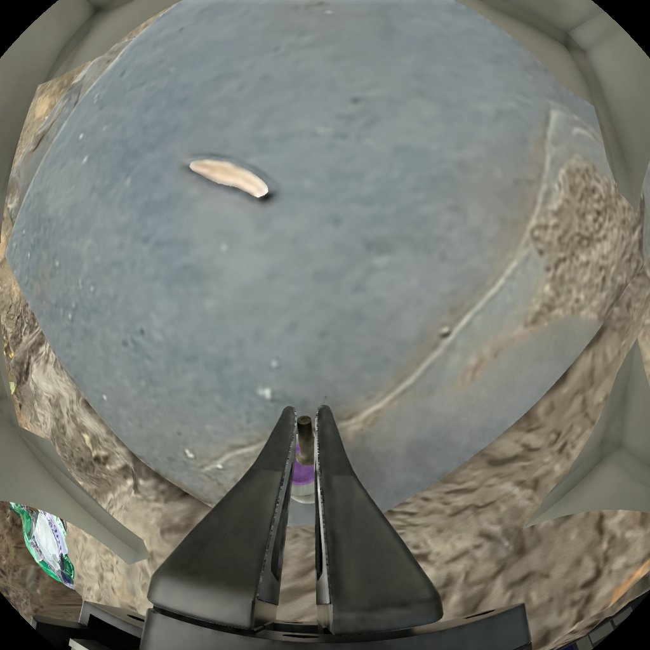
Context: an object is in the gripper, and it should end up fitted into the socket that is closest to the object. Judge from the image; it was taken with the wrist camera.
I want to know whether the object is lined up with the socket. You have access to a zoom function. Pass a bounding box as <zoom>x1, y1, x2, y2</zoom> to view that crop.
<zoom>260, 390, 360, 490</zoom>
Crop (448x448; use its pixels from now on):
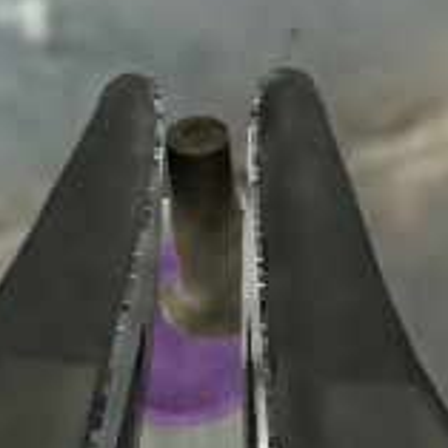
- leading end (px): [216, 311]
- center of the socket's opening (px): [179, 333]
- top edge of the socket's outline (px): [182, 254]
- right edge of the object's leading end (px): [272, 311]
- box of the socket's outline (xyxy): [95, 254, 264, 414]
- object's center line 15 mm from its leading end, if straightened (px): [200, 269]
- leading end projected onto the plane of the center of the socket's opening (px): [219, 317]
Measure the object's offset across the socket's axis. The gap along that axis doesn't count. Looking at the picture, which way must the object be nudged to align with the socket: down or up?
Down
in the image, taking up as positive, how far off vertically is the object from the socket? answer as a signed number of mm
+1.6 mm
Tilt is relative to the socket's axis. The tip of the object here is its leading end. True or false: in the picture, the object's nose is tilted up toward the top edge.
False
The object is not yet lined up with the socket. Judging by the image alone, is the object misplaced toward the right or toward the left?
Toward the right
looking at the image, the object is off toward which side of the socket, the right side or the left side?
the right side
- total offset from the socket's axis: 4.0 mm
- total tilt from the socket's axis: 29°
